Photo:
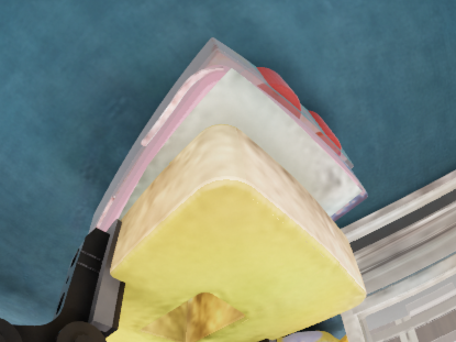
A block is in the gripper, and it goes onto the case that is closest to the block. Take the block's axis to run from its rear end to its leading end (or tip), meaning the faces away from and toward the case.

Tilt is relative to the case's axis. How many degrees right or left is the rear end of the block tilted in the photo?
4° left.
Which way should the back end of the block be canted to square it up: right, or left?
It should be canted right.
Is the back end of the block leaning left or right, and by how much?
Left, 4°
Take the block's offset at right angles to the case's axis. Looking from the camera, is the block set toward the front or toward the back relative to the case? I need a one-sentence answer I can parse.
It is set toward the front.
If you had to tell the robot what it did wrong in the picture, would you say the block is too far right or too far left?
I'd say it's too far left.
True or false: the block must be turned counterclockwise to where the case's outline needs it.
True
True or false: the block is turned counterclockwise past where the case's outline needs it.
False
